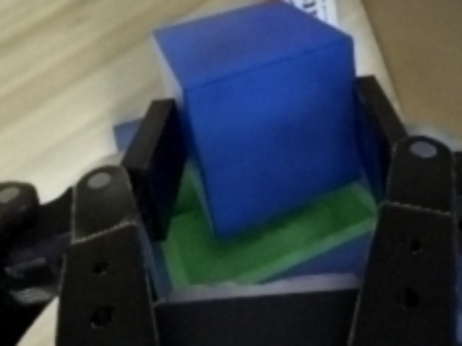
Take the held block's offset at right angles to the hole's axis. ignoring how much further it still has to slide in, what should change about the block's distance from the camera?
make it closer
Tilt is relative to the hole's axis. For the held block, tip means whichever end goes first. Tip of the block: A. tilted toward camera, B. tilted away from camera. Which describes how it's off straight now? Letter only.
B
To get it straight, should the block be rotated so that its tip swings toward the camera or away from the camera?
Toward the camera
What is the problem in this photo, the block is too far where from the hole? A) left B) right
B
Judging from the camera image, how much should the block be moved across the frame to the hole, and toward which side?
4.8 mm toward the left
